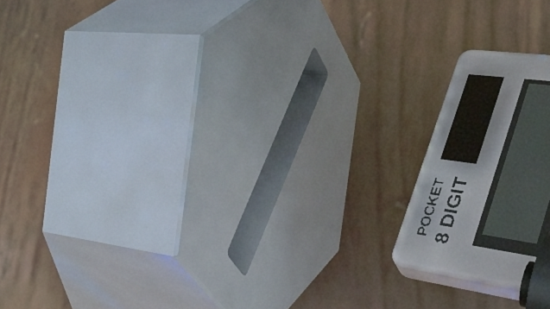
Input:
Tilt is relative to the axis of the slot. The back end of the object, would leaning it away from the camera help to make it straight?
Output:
No
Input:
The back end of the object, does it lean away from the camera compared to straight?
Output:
Yes
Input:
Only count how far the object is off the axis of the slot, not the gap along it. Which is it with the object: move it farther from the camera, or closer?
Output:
Move it closer to the camera, 8.3 mm.
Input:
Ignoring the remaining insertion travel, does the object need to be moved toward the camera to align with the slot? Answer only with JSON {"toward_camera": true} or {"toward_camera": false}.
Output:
{"toward_camera": true}
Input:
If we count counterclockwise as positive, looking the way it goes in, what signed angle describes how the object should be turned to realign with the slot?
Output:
-3°
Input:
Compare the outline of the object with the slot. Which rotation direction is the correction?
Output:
Clockwise
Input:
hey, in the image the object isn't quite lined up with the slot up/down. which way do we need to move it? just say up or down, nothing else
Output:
down
